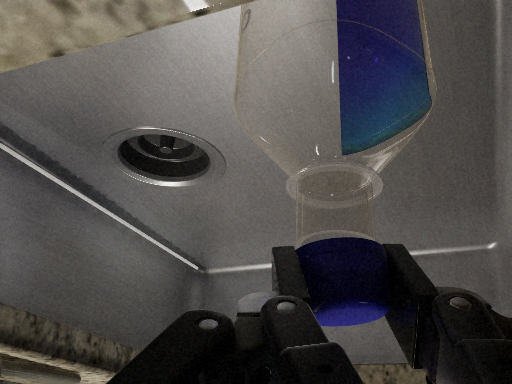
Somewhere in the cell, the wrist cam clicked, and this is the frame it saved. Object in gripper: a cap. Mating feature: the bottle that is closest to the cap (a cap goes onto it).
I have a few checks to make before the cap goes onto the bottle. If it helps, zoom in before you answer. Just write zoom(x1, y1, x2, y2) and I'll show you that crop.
zoom(280, 180, 430, 330)
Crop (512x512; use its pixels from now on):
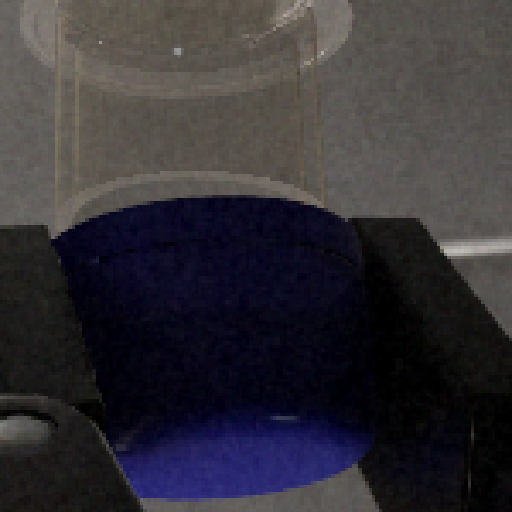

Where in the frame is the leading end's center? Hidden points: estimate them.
(194, 256)

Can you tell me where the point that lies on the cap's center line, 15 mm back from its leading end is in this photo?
(212, 414)

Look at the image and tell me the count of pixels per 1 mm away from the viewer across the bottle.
4.0

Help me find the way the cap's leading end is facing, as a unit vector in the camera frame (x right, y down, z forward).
[-0.03, -0.89, 0.46]

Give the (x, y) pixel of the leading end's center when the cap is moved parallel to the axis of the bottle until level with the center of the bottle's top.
(194, 231)

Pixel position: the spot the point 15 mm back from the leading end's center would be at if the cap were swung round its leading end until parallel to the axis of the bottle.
(198, 414)

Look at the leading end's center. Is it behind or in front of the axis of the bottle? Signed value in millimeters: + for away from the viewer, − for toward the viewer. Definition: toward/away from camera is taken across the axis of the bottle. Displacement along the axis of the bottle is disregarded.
1.8
